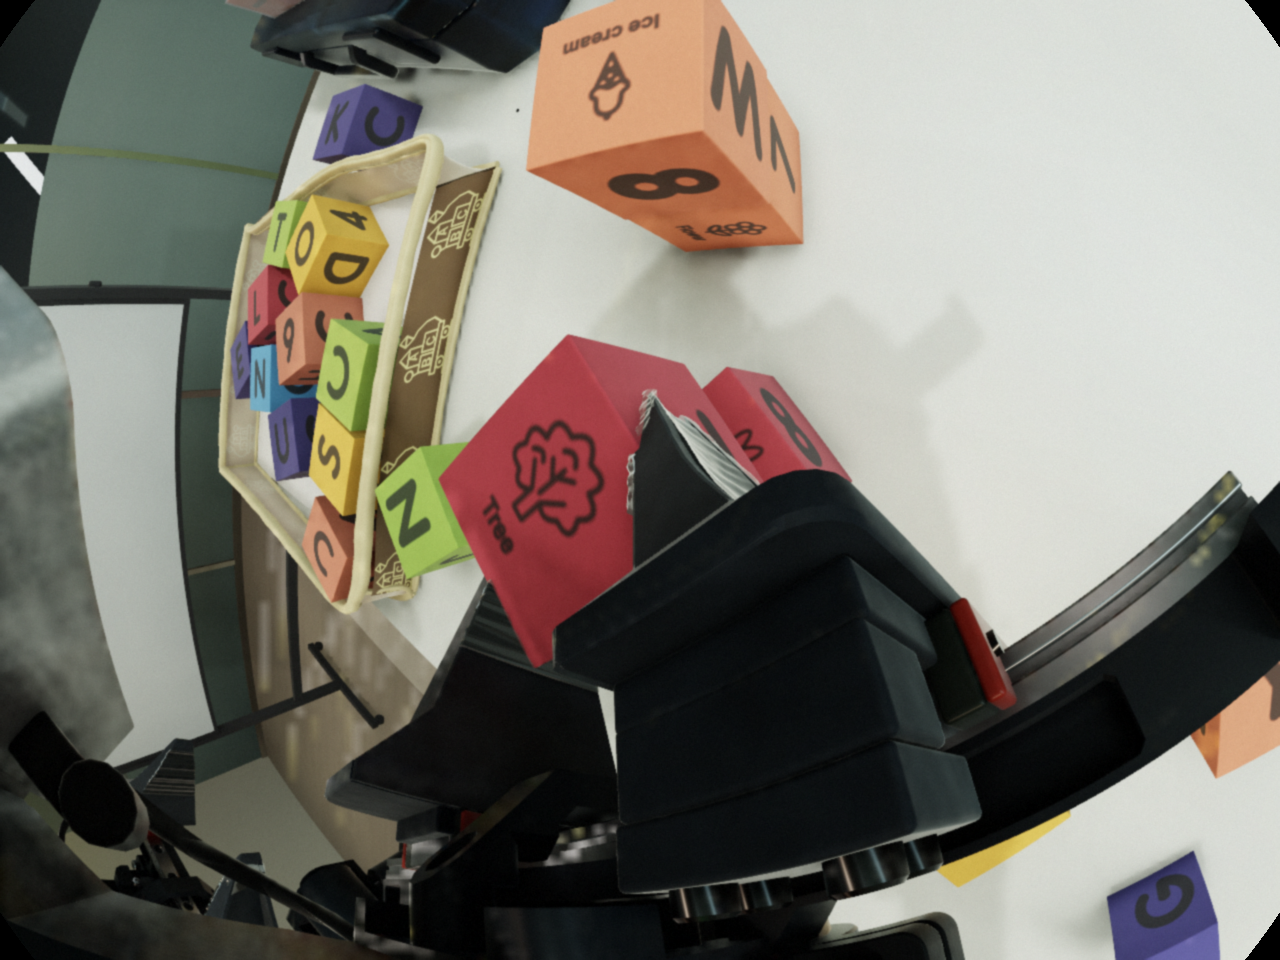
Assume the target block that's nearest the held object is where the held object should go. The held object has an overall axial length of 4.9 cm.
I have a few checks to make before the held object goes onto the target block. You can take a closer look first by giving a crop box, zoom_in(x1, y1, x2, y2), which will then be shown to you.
zoom_in(410, 240, 890, 720)
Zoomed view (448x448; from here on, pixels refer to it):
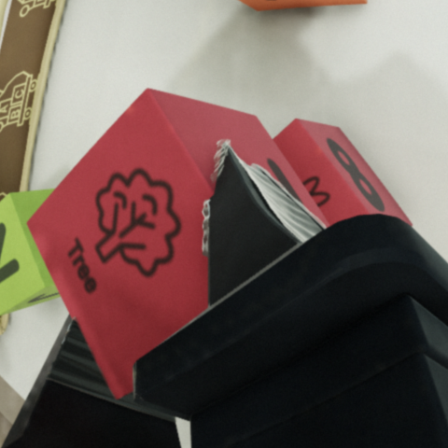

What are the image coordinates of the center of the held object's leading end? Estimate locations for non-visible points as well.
(239, 234)

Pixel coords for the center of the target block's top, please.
(285, 227)

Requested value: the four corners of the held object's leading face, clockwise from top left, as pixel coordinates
(146, 212), (256, 114), (354, 261), (222, 344)

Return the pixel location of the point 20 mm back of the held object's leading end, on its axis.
(202, 241)

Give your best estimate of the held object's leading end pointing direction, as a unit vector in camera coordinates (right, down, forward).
[0.51, -0.07, 0.85]

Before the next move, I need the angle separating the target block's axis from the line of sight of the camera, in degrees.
23 degrees

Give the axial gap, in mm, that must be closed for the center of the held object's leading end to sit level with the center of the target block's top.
19.3 mm

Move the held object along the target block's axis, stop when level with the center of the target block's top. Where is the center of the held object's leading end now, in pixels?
(266, 226)

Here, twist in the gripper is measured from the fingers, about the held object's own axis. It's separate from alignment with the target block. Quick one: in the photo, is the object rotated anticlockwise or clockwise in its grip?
It's rotated clockwise in its grip.

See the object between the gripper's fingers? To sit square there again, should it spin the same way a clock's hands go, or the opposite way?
It should spin the opposite way to a clock's hands, by 2°.

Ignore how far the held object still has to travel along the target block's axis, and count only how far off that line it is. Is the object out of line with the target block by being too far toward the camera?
No

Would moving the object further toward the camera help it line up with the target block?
Yes

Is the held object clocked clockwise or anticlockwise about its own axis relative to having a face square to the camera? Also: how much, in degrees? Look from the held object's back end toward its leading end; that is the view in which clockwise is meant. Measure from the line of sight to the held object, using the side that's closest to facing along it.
anticlockwise, 24 degrees

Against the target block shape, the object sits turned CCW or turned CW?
CW

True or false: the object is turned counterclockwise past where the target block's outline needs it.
False

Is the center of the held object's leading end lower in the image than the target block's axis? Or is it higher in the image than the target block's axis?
higher

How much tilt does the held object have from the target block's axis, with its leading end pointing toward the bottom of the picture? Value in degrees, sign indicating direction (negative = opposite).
3

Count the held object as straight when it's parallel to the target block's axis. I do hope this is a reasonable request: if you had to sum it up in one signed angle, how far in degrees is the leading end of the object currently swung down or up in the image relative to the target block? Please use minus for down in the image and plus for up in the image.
-3°

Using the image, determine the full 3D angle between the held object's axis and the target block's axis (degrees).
3 degrees
